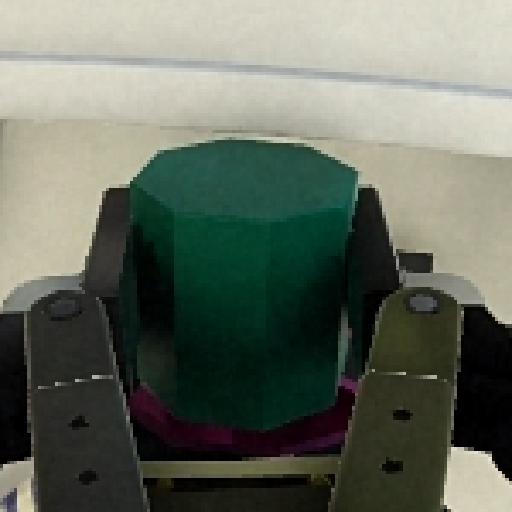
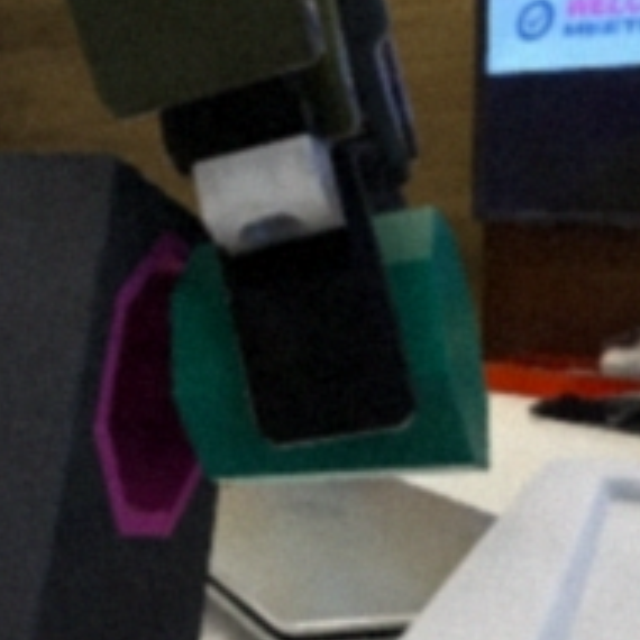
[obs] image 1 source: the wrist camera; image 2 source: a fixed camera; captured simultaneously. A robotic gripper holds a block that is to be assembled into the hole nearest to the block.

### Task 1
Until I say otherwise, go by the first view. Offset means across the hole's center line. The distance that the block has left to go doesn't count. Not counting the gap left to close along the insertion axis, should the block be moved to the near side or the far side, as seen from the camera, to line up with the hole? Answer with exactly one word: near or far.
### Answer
far

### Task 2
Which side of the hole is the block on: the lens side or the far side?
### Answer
the lens side

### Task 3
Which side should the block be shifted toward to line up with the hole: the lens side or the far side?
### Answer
the far side

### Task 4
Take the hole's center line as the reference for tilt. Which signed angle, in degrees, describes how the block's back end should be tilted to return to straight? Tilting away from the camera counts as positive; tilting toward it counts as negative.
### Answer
+12°

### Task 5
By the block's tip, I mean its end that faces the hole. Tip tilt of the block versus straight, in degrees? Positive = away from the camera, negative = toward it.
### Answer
+12°

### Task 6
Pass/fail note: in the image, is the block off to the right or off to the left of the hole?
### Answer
Off to the left

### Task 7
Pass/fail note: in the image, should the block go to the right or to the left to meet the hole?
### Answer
To the right
